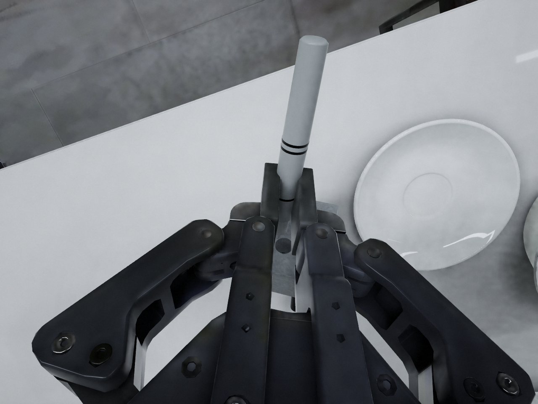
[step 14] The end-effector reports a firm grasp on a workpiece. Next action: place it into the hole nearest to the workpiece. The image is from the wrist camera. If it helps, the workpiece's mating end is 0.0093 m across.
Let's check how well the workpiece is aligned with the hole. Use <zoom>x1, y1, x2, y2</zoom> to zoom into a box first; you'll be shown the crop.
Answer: <zoom>230, 190, 330, 290</zoom>
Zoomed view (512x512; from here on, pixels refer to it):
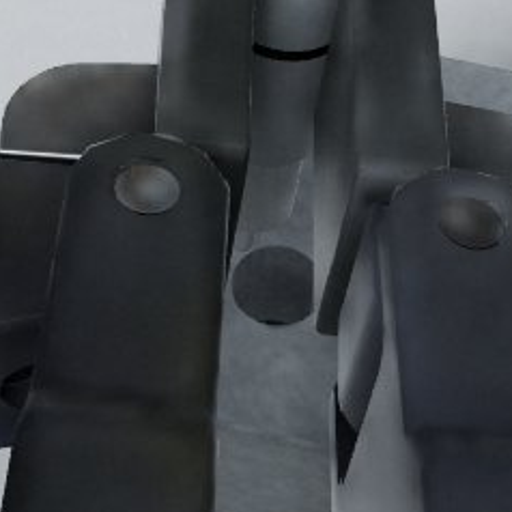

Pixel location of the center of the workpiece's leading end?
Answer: [240, 248]

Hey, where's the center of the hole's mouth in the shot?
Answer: [277, 285]

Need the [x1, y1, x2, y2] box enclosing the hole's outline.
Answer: [231, 246, 323, 325]

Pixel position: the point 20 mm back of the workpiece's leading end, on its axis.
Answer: [263, 116]

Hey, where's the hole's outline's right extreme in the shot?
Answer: [323, 289]

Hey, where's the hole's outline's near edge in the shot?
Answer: [274, 326]

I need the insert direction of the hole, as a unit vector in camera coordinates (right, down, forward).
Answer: [-0.01, 0.62, 0.79]

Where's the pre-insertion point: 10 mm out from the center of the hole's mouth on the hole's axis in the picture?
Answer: [282, 237]

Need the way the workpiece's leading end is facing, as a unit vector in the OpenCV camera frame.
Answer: [-0.10, 0.74, 0.66]

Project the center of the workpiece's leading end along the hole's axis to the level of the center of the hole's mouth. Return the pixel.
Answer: [238, 276]

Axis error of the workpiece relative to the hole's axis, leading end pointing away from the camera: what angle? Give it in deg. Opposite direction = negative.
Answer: -10

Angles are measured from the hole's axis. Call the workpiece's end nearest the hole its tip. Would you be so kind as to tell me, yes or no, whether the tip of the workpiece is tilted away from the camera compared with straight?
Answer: No

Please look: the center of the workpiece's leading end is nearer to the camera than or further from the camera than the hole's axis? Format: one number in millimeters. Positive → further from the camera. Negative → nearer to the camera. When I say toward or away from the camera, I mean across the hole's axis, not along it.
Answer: 1

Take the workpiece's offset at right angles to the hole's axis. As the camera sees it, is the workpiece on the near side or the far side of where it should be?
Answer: the far side

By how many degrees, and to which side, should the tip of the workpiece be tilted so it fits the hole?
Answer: 4° to the right
